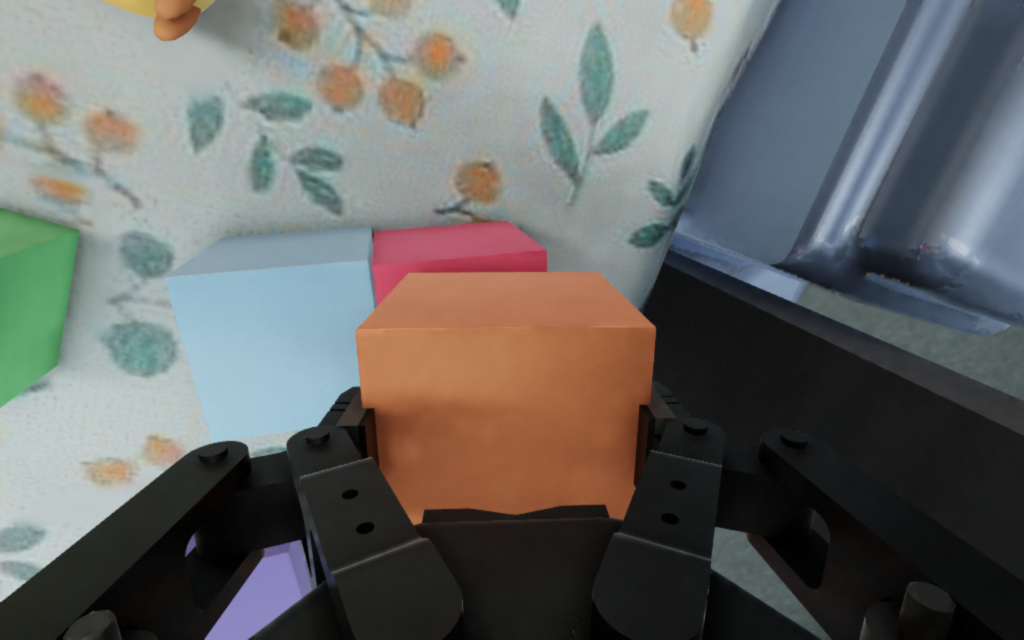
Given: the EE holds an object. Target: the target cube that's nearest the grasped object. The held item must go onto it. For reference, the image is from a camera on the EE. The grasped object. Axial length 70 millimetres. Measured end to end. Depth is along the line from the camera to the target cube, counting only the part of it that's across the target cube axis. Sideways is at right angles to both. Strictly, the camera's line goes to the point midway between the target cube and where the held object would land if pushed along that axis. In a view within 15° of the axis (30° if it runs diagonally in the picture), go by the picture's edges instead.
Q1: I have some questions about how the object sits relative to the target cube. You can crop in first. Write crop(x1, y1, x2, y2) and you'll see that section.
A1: crop(330, 50, 770, 490)
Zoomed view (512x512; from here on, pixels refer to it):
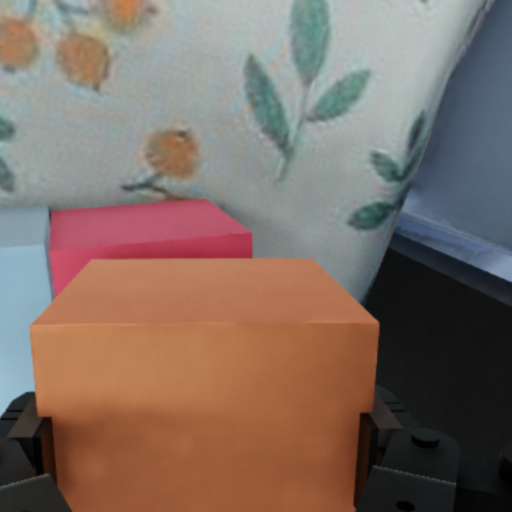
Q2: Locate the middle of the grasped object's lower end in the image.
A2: (202, 362)
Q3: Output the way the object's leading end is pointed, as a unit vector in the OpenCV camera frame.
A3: [-0.03, -0.28, 0.96]
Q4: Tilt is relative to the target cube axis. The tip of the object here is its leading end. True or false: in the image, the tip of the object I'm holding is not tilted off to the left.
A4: True
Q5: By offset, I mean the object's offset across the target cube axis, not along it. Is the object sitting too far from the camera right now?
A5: Yes
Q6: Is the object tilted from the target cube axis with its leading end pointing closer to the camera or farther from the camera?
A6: Farther
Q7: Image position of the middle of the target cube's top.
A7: (161, 335)
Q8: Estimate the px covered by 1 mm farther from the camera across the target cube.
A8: 2.5
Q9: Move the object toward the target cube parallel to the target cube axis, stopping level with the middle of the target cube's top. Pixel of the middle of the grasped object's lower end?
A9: (187, 334)
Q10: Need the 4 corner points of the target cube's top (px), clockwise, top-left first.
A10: (47, 250), (253, 231), (254, 405), (73, 433)
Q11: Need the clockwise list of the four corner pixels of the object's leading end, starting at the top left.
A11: (90, 258), (312, 257), (303, 455), (102, 458)
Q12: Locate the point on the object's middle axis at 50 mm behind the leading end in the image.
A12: (205, 434)
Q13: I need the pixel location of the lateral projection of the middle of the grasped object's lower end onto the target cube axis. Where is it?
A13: (173, 364)
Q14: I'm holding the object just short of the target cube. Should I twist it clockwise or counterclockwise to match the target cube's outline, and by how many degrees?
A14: Counterclockwise, 2.4 degrees.
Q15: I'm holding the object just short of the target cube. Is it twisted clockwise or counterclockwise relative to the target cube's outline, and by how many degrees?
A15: Clockwise, 2.4 degrees.
